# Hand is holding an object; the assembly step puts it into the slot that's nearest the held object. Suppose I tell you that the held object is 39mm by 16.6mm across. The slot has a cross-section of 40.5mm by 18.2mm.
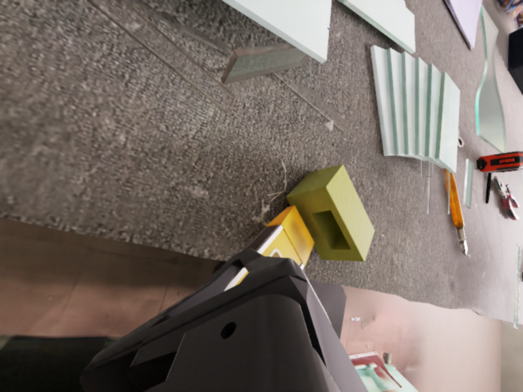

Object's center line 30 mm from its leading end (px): (284, 246)

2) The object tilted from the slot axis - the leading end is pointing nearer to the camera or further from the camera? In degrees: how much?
Further, 4°

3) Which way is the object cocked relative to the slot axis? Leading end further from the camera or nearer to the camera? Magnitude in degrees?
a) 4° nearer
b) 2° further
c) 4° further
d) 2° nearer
c
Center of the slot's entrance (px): (331, 231)
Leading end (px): (301, 224)
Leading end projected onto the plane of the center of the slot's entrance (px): (305, 218)
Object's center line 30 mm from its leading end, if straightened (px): (284, 247)
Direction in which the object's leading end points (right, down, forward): [0.56, -0.45, 0.69]

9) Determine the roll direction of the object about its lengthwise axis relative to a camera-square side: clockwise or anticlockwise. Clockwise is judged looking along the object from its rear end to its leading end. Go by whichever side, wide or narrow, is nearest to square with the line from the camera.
Clockwise
